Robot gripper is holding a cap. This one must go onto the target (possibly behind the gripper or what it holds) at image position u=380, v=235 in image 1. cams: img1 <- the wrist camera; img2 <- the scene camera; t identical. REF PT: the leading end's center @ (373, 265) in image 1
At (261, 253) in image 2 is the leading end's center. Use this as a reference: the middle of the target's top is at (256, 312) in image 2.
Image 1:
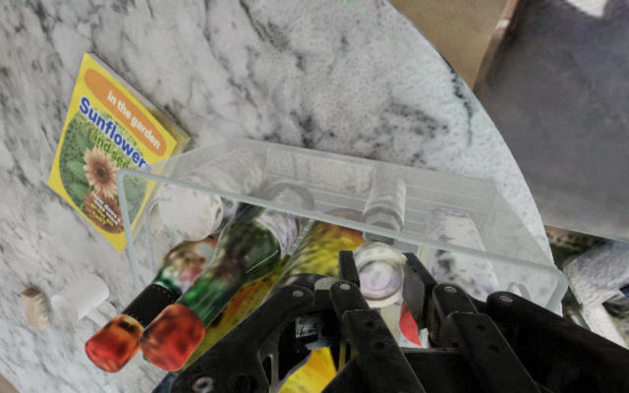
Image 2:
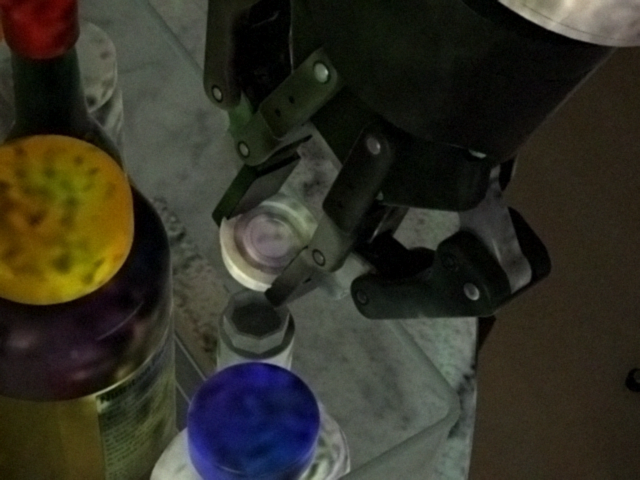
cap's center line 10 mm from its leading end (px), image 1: (376, 275)
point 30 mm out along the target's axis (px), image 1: (375, 260)
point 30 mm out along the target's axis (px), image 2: (260, 265)
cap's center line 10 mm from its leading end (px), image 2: (270, 241)
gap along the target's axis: 35.6 mm
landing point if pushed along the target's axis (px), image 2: (257, 309)
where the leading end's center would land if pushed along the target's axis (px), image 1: (379, 233)
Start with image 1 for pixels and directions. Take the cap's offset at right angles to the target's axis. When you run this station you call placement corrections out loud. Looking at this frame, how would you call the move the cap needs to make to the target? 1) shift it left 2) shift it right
2
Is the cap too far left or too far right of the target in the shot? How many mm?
Left, 0.7 mm
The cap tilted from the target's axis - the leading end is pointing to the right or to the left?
left
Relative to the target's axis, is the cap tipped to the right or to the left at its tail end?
right
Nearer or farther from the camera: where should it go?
farther
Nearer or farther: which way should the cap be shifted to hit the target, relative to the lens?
Farther
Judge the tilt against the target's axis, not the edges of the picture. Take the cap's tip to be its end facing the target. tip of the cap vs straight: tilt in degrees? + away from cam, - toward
+6°
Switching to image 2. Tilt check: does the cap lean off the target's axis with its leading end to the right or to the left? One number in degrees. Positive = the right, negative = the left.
-14
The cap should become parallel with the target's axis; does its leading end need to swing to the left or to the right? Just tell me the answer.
right
